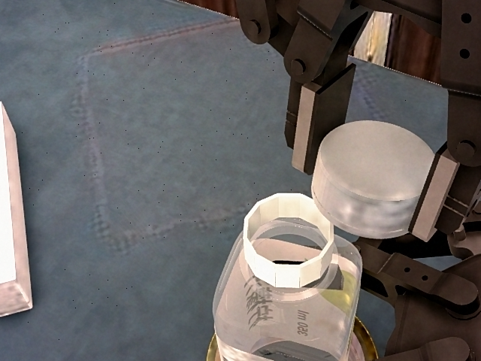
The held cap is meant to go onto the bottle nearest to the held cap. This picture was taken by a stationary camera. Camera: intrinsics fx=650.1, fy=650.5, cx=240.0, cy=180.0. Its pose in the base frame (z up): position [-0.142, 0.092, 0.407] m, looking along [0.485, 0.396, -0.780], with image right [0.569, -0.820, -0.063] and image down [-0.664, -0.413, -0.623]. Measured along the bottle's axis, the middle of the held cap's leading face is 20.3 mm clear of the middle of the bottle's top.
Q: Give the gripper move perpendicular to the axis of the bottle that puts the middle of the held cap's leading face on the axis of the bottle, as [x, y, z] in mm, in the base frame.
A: [-15.6, 23.5, 0.0]
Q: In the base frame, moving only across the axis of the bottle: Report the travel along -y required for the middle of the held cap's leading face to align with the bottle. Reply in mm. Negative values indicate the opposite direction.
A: -23.5
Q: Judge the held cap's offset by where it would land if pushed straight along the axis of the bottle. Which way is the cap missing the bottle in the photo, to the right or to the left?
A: It's missing it to the right.
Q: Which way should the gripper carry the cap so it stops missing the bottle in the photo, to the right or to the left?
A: It should carry it to the left.
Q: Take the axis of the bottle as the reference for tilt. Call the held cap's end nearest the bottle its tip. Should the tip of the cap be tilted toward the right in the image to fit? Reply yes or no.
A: yes
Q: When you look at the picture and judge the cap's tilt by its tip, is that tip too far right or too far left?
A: The tip is too far left.
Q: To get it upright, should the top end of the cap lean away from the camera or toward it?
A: toward
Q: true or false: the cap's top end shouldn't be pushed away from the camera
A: true
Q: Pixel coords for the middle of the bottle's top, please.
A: [288, 229]
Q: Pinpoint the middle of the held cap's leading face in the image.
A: [368, 194]
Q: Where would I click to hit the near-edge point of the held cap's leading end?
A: [369, 238]
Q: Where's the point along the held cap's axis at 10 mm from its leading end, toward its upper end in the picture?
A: [374, 174]
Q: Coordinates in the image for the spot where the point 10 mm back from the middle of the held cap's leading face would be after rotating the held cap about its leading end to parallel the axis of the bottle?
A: [371, 177]
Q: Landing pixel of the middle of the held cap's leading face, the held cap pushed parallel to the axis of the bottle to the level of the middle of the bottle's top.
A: [363, 227]
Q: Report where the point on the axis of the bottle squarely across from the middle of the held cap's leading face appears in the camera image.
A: [288, 196]
